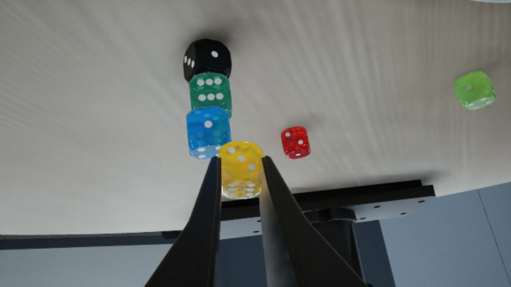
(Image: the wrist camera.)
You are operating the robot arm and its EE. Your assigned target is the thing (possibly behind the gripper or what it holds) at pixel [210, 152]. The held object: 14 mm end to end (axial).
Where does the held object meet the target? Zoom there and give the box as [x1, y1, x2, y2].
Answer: [150, 60, 300, 210]
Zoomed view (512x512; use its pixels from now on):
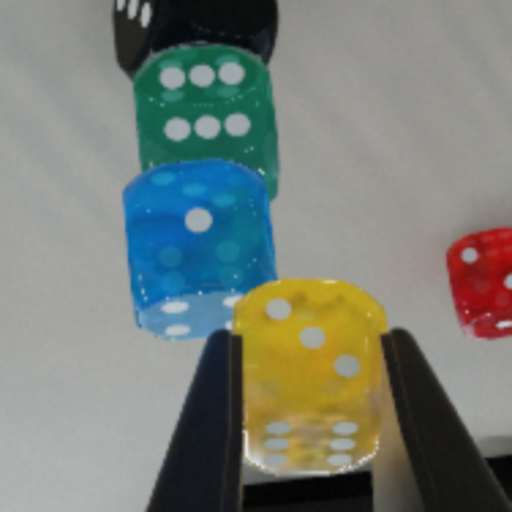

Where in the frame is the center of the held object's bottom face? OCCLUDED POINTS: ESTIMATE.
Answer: (305, 314)

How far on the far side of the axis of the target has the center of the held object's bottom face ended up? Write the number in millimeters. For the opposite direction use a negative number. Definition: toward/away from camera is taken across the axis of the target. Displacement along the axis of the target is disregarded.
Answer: -3.1

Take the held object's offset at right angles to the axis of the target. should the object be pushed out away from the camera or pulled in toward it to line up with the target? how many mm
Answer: pushed out away from the camera, 3.1 mm

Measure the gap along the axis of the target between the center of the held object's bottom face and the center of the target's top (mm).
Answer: 2.3 mm

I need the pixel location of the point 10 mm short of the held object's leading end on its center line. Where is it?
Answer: (308, 405)

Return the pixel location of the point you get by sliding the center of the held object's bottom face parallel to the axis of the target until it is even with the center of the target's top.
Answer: (302, 292)

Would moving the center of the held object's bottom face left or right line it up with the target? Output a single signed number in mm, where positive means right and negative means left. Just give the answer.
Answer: -9.4

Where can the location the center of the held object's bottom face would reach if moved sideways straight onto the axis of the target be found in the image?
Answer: (209, 338)

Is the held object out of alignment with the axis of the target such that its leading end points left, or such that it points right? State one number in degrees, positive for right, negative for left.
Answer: 5

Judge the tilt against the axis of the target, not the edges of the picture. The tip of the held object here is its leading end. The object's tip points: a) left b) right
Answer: b

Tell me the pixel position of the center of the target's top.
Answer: (207, 316)

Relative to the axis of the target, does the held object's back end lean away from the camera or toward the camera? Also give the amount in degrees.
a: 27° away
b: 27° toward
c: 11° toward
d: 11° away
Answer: c

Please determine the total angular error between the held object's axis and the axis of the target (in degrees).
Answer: 12°
